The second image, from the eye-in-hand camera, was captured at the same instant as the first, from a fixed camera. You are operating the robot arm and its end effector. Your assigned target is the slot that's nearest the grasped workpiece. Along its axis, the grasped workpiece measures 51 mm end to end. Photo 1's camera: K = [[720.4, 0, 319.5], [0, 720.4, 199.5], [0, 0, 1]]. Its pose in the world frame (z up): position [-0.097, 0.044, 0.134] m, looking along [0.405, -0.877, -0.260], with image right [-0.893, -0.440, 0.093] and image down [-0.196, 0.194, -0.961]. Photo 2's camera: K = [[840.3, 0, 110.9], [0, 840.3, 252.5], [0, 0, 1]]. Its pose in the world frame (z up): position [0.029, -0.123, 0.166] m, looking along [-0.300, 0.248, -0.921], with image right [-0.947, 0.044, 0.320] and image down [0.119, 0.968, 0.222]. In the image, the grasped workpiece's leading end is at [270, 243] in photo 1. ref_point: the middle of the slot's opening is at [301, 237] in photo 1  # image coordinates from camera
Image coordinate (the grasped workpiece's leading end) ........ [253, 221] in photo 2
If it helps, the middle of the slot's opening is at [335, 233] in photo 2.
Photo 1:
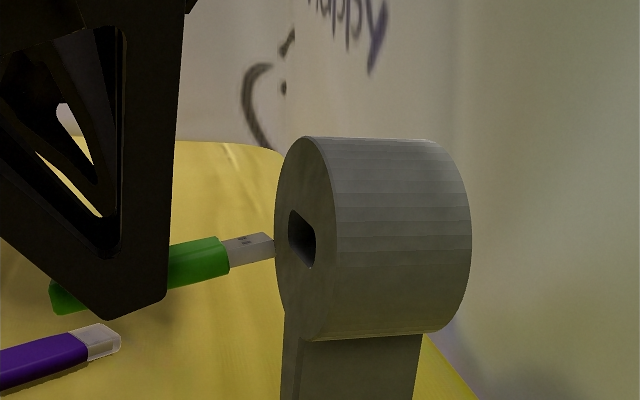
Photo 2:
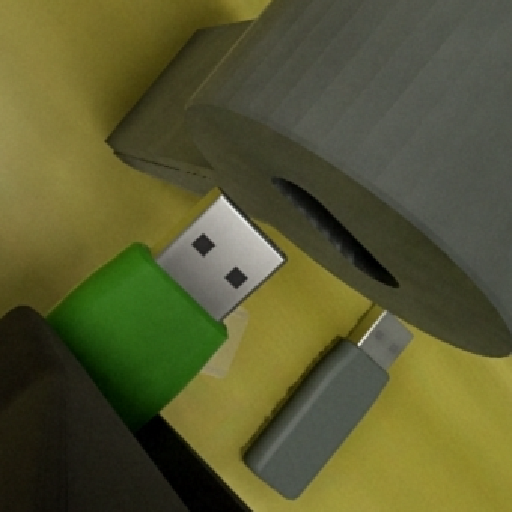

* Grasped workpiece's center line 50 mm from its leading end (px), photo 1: [55, 294]
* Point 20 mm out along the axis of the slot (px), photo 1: [215, 239]
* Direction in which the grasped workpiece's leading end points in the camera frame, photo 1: [0.95, -0.21, 0.25]
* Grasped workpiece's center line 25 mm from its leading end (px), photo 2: [106, 359]
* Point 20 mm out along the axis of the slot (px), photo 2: [230, 362]
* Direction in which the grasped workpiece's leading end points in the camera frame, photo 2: [0.71, -0.68, -0.17]
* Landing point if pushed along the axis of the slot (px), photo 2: [279, 189]
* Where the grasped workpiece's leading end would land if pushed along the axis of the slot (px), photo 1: [290, 243]
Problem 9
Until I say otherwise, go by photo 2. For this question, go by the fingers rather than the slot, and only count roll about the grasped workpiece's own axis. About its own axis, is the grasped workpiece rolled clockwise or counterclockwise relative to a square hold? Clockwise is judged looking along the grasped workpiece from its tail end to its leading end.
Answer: Counterclockwise
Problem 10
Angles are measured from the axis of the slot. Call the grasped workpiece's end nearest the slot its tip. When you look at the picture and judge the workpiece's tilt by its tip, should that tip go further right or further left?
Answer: The tip should go further left.
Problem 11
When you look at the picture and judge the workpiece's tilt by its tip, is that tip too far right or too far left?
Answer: The tip is too far right.
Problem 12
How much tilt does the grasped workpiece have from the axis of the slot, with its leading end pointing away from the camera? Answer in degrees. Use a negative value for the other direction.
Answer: -11
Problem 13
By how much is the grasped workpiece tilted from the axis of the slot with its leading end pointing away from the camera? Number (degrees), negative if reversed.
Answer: -11
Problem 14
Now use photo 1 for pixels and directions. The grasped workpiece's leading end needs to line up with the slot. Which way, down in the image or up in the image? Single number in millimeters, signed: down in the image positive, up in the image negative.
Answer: -1.2
